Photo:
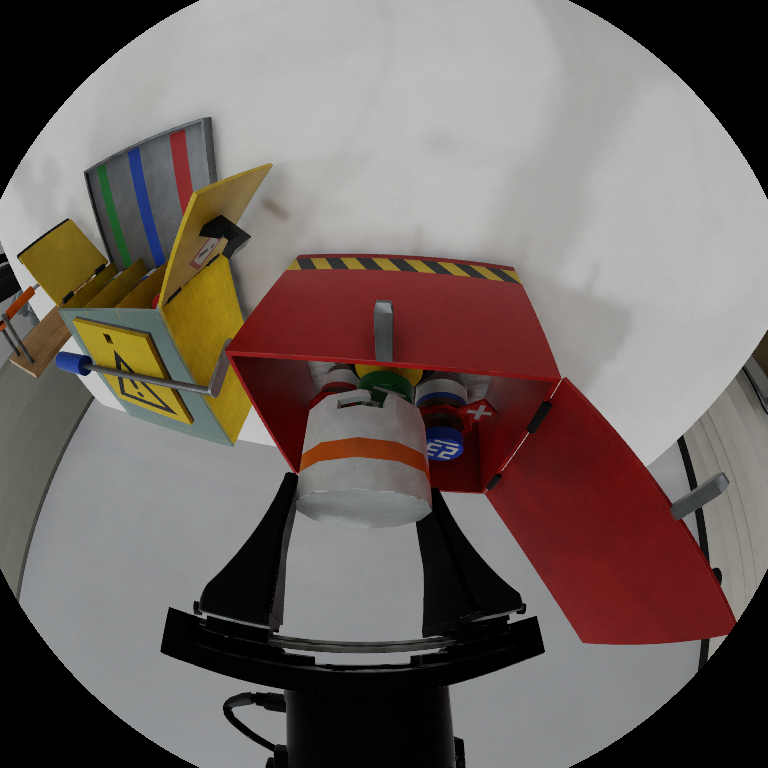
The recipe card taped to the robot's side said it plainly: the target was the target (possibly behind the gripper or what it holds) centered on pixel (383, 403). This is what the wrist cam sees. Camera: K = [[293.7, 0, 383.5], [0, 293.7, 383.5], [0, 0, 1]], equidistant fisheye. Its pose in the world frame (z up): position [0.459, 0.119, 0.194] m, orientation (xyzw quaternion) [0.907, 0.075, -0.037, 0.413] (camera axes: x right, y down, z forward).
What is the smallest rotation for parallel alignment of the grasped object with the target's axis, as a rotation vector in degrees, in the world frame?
[1, -8, 0]
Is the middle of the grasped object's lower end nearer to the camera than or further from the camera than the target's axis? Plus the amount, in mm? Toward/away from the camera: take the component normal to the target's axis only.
5.0 mm further
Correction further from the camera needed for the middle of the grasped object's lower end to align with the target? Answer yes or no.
no
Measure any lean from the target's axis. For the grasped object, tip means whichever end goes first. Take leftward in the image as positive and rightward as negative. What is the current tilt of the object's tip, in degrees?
8°
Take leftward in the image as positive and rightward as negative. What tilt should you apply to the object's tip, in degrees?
-8°
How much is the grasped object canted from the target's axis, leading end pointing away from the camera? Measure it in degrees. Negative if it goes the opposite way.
1
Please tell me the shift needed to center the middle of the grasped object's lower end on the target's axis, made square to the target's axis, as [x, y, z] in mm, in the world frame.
[7.2, 4.9, 0.0]
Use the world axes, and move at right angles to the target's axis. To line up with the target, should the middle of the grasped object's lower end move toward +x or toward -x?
+x
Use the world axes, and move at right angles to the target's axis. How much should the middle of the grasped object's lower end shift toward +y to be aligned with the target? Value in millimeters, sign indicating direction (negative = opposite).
4.9
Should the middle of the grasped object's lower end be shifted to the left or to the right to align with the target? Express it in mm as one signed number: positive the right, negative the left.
7.0
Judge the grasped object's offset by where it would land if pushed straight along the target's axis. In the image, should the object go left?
No
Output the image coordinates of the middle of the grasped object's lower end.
[365, 426]
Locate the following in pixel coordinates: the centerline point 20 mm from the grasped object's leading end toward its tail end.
[364, 459]
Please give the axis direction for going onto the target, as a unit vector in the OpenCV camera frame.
[0.13, -0.74, 0.66]
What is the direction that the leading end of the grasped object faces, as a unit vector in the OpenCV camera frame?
[-0.01, -0.75, 0.66]
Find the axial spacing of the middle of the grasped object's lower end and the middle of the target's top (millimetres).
13.9
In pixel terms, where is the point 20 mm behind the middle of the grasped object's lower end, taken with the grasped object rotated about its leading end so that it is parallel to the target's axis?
[359, 459]
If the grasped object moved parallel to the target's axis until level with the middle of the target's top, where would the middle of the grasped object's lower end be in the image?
[369, 406]
